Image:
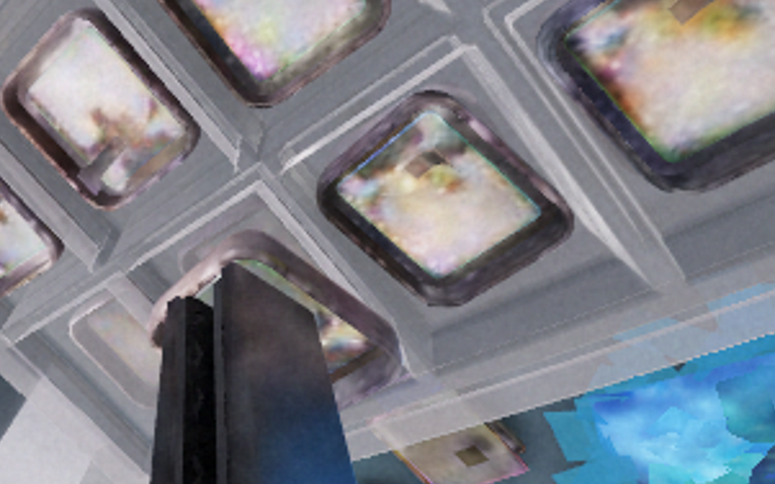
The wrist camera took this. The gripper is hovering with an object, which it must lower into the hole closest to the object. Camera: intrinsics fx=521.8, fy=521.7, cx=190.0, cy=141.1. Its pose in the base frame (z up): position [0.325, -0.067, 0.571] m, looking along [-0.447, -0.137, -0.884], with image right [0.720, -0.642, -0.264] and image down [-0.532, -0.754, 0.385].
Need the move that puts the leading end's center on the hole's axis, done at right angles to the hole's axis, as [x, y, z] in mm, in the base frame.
[-13.2, -9.1, 0.0]
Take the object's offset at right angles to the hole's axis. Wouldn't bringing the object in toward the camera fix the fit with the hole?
No
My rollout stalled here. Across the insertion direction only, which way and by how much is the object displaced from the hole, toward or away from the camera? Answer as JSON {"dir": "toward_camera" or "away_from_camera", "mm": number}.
{"dir": "toward_camera", "mm": 16}
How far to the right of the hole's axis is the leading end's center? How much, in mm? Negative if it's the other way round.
2
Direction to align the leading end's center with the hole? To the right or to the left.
left
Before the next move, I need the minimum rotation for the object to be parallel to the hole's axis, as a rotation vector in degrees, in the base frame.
[-7, 1, 0]
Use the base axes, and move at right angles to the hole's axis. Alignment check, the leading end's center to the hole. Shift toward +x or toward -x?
-x
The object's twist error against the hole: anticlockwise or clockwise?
The twist error is anticlockwise.
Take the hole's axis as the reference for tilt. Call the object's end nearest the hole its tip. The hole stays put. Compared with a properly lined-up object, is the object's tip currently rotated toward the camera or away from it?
The tip is rotated 5° toward the camera.
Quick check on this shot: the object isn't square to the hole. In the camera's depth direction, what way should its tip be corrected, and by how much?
Away from the camera, 5°
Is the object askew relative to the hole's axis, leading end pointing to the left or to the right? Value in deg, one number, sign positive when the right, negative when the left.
-5
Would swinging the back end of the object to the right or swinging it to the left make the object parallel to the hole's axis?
left
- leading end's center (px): [271, 320]
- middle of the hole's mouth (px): [260, 327]
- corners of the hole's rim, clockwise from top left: [117, 277], [256, 189], [417, 381], [263, 436]
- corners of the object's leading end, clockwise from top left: [145, 307], [248, 213], [410, 334], [289, 406]
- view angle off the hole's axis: 43°
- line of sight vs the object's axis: 47°
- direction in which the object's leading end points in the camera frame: [0.19, -0.48, 0.86]
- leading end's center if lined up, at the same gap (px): [251, 367]
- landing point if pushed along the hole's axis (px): [278, 282]
